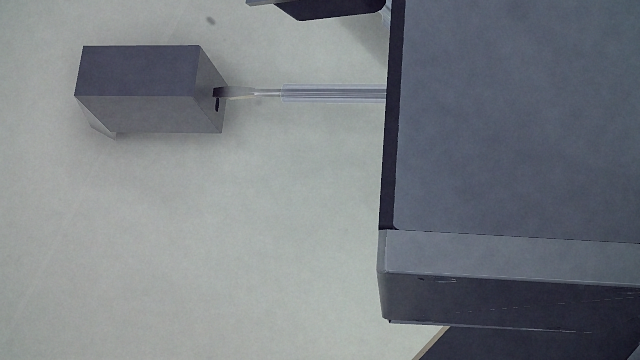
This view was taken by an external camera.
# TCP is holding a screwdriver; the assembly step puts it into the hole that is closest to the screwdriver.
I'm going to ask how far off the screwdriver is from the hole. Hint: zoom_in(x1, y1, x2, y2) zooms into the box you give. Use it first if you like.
zoom_in(170, 50, 290, 170)
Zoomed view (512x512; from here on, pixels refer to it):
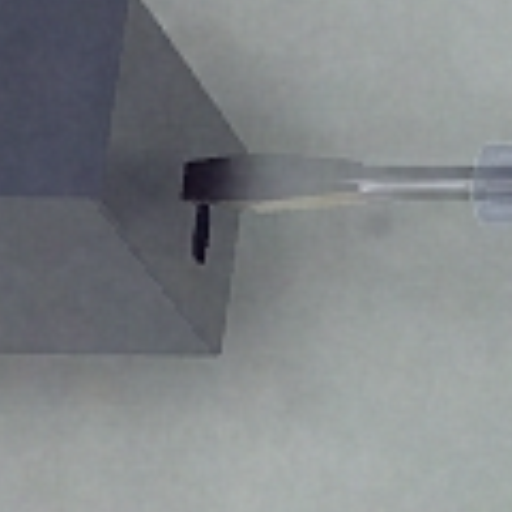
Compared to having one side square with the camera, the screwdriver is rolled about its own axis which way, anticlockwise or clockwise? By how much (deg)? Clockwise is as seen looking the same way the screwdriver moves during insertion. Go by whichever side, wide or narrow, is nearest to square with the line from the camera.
Hard to tell from this view: probably between 49° clockwise and 13° clockwise. A closer look or another angle would help.
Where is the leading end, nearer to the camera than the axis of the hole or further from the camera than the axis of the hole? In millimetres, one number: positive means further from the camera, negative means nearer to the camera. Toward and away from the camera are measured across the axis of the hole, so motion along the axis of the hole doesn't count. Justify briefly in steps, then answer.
Leading end at (184, 181), hole at (201, 231)
Gap along the axis ≈ 0.7 mm
Pushed straight in, it lands at (175, 181)
Its miss has a component of 26.1 px nearer to the camera
Scale that way ≈ 4.32 px/mm
Offset = 26.1 / 4.32 = 6.0 mm
So: -6.0
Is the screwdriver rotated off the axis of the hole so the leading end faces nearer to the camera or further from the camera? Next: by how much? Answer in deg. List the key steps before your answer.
If it were straight, the screwdriver would be seen about 71° from end-on
It's seen about 73° from end-on
Its rear end leans 73 - 71 = 2° further from the camera, so its leading end points nearer to the camera
So: nearer, 2°
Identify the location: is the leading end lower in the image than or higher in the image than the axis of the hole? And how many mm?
higher, 3.8 mm
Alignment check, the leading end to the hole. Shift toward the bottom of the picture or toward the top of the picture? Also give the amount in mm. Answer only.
down, 3.8 mm
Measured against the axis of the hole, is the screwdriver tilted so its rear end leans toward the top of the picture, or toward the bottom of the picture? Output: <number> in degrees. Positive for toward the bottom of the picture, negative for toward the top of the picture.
0
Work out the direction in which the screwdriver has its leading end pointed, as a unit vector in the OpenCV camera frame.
[-0.98, -0.02, 0.20]
